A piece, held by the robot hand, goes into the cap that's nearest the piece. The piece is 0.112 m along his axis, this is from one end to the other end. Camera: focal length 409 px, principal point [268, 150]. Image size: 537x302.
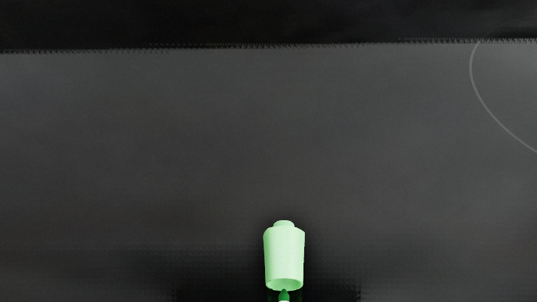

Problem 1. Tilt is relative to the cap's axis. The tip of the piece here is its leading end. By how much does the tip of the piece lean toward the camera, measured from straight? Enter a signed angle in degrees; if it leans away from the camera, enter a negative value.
-8°
